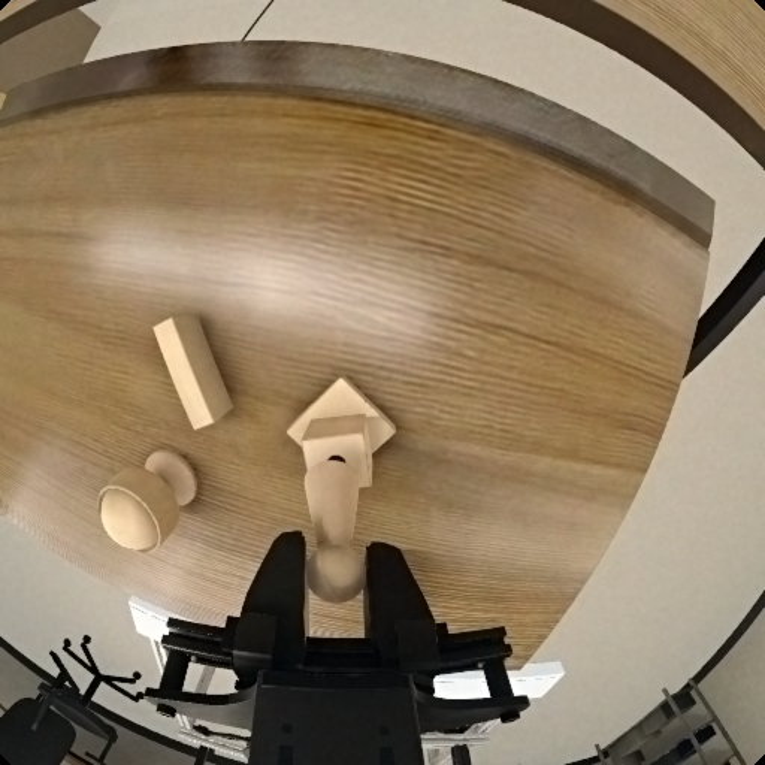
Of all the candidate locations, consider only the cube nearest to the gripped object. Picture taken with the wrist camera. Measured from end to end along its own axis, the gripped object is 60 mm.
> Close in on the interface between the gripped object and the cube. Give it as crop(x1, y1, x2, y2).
crop(180, 370, 440, 630)
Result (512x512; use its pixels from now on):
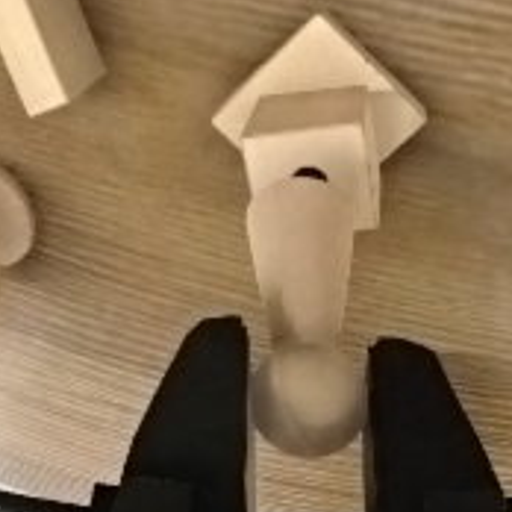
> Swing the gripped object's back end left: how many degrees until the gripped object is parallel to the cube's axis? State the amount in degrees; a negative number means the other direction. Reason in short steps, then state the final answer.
Leading end at (300, 219)
50 mm back along its center line: (308, 400)
If it were straight, that would be at (267, 365)
The difference has a component of 48.6 px right
At about 6.04 px/mm, that's 48.6 / 6.04 = 8.0 mm
Its back end leans asin(8.0 / 50) = 9° that way, so its leading end points left
Answer: +9
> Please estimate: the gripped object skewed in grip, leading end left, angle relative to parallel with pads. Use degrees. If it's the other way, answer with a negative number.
+3
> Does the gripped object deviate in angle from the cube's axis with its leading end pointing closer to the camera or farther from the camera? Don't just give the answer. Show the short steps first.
Leading end at (300, 219)
50 mm back along its center line: (308, 400)
If it were straight, that would be at (267, 365)
The difference has a component of 29.6 px farther from the camera
At about 4.23 px/mm, that's 29.6 / 4.23 = 7.0 mm
Its back end leans asin(7.0 / 50) = 8° that way, so its leading end points closer to the camera
Answer: Closer
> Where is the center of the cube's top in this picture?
(309, 184)
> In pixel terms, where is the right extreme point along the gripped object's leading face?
(354, 226)
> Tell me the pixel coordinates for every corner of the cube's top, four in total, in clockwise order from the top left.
(237, 135), (364, 122), (380, 229), (259, 240)
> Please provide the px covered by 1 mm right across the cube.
4.1
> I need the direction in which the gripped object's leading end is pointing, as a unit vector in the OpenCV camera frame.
[-0.13, -0.40, 0.91]
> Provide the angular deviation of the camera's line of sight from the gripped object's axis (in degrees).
39
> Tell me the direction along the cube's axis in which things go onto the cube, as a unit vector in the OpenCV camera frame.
[-0.01, -0.24, 0.97]
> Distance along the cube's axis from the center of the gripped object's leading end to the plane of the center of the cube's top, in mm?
18.5 mm
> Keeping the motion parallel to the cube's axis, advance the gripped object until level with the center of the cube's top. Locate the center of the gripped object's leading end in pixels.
(309, 183)
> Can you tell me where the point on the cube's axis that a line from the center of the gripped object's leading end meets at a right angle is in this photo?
(301, 220)
